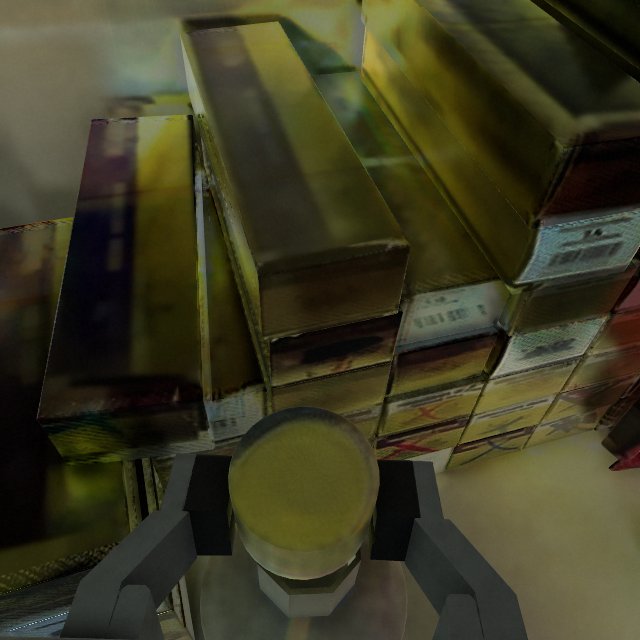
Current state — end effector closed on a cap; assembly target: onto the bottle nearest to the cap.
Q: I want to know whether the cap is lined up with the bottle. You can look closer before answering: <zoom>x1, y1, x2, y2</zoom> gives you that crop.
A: <zoom>190, 390, 430, 630</zoom>
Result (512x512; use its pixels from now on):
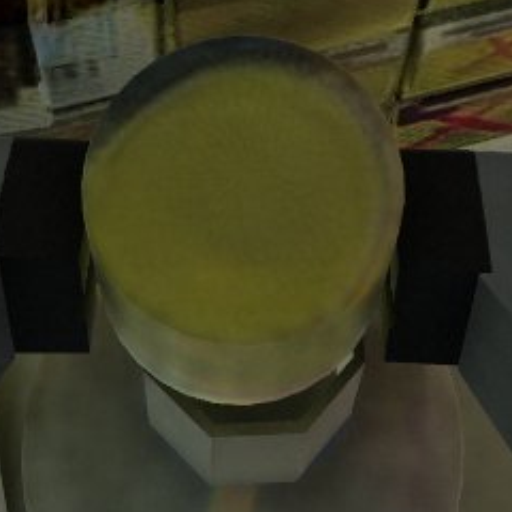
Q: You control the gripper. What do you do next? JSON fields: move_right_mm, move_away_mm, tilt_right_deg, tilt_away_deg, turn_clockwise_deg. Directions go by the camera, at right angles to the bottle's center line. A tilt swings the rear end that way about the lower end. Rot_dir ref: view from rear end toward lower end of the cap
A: {"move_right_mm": 1.9, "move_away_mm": -4.8, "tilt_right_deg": 0, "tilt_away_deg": 3, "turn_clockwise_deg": 0}
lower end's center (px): (241, 256)
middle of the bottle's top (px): (252, 319)
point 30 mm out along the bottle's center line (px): (260, 213)
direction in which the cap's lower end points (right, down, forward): [-0.03, 0.61, 0.79]
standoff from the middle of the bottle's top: 7.2 mm
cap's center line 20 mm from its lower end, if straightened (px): (244, 180)
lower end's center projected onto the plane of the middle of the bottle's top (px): (239, 279)
